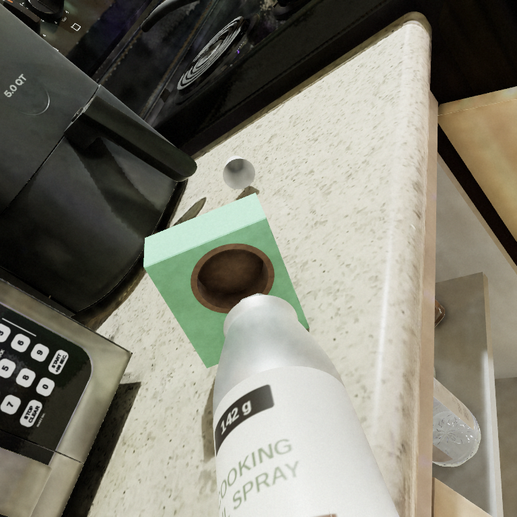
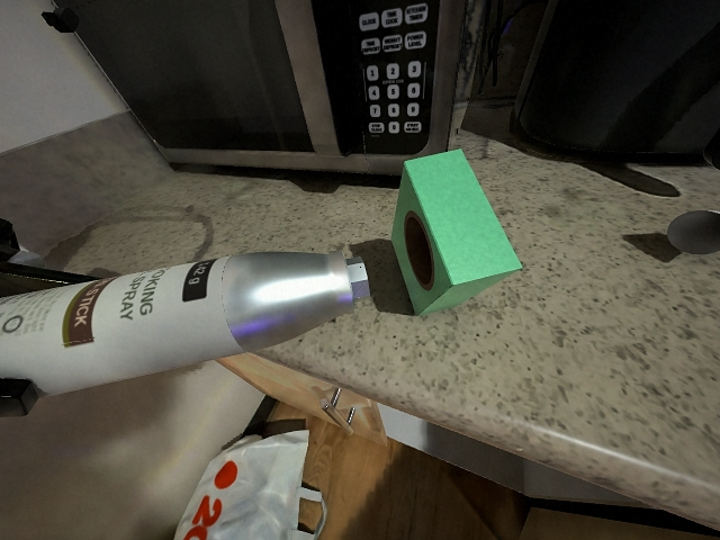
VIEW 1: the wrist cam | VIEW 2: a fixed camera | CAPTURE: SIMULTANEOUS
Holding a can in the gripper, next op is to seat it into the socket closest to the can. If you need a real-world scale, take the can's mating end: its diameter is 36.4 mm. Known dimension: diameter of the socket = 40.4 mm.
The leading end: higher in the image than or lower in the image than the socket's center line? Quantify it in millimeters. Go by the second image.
7.7 mm lower
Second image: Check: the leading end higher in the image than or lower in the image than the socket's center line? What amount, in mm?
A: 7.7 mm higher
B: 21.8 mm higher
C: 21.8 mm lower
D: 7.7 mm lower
D
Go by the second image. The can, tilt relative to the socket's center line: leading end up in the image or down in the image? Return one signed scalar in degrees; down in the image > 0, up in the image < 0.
2
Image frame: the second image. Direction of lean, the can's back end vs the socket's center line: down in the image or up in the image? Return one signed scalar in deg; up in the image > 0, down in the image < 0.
2
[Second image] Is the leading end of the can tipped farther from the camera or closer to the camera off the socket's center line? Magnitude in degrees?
3° farther
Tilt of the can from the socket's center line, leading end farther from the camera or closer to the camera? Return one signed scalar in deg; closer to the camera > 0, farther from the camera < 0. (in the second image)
-3
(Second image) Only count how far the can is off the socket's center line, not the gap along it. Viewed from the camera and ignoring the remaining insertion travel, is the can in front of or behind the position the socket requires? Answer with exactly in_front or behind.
in_front
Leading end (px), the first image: (257, 313)
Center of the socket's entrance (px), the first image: (233, 280)
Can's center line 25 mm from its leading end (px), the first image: (265, 346)
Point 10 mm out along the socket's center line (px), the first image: (235, 290)
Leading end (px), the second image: (365, 277)
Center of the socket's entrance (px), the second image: (417, 251)
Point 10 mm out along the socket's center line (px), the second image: (400, 255)
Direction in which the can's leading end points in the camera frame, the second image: [0.98, -0.19, 0.09]
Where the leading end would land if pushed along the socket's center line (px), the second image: (421, 264)
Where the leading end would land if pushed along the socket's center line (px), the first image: (246, 276)
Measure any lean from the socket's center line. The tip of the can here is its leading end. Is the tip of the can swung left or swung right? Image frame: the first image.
It's swung right.
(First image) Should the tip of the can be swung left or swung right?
It should be swung left.
